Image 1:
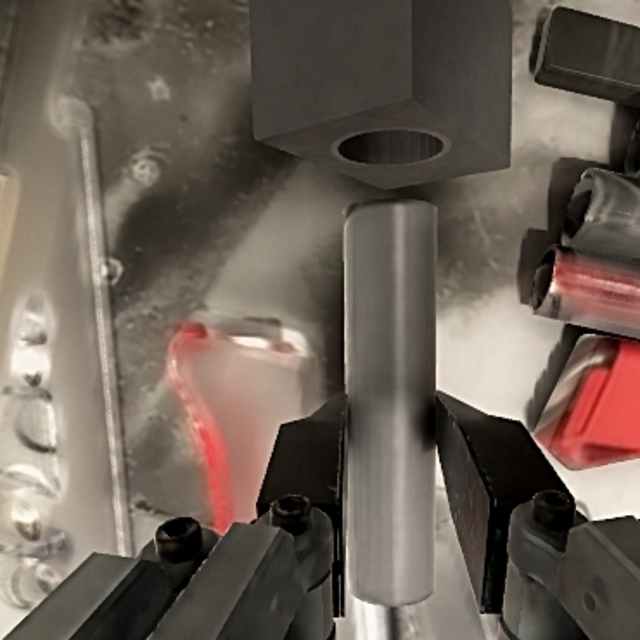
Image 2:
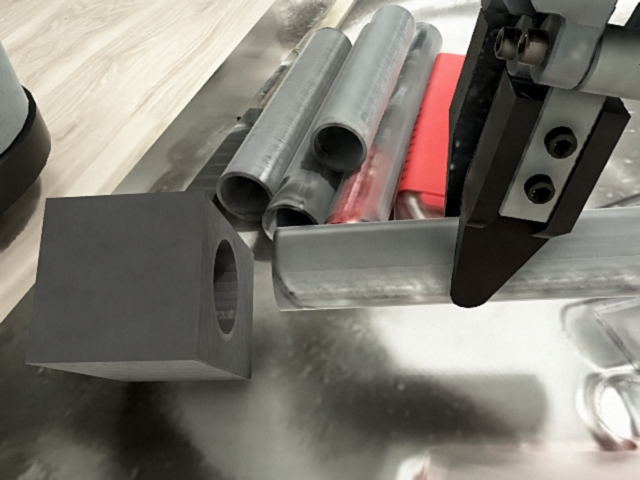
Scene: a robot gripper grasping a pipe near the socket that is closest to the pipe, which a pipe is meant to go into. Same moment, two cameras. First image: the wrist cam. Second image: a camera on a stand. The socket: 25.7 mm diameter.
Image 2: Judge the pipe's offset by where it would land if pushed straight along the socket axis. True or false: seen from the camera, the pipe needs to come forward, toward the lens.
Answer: False
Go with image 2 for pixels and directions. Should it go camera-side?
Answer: No.
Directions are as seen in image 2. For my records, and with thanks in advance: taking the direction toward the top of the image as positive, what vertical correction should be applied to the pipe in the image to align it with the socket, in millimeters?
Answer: -4.2 mm
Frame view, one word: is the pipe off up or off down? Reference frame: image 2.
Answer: up
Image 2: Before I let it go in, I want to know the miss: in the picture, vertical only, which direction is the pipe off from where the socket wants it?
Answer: Up
